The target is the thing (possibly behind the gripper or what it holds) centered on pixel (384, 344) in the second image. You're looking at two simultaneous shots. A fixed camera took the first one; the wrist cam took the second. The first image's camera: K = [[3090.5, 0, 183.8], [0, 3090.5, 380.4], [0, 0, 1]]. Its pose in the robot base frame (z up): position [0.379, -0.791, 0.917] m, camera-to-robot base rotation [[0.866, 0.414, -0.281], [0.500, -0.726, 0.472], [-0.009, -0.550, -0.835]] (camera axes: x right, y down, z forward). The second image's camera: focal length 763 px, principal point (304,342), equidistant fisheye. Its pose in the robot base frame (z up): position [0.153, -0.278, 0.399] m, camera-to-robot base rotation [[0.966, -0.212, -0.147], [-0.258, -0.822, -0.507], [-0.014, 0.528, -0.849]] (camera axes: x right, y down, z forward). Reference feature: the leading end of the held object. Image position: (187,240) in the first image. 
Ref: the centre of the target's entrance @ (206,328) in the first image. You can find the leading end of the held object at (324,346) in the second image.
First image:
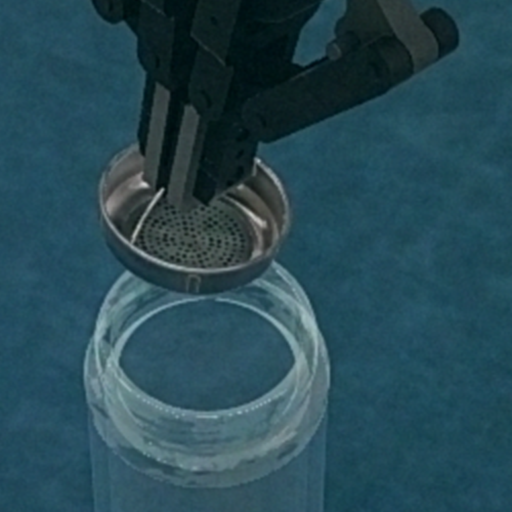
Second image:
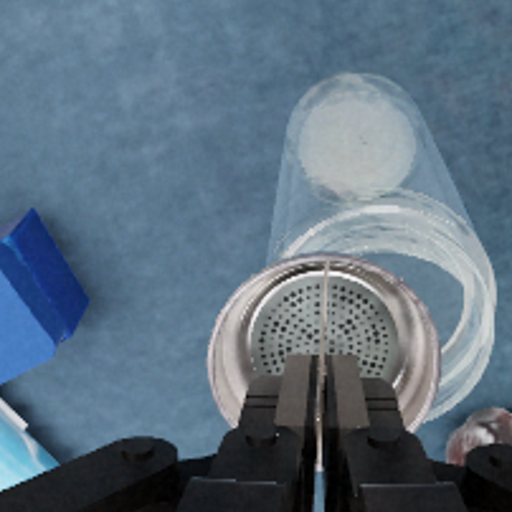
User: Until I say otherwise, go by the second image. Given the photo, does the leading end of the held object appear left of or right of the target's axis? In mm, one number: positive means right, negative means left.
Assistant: -15.0
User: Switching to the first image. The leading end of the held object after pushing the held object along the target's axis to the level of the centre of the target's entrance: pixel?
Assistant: (188,274)
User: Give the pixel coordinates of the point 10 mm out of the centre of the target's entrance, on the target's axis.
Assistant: (206,307)
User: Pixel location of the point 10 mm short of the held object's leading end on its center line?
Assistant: (192,214)
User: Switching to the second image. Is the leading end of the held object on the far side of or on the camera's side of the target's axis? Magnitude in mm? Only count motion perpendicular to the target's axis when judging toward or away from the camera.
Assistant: camera's side, 10.9 mm
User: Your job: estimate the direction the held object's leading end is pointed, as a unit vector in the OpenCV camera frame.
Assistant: [0.01, -0.34, 0.94]
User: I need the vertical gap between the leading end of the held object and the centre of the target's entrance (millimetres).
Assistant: 15.7 mm
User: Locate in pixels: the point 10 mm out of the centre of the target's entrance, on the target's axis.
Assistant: (387,365)
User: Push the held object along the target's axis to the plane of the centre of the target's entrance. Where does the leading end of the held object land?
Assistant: (323,313)
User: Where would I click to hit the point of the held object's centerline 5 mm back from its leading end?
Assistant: (324,353)
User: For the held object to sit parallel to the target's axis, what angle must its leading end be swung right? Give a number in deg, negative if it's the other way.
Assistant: 1
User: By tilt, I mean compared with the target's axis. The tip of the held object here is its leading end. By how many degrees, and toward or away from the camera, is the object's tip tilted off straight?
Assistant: 12 degrees, away from the camera.
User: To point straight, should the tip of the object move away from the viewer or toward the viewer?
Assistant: toward
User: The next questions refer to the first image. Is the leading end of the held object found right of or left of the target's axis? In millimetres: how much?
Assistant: left, 4.7 mm
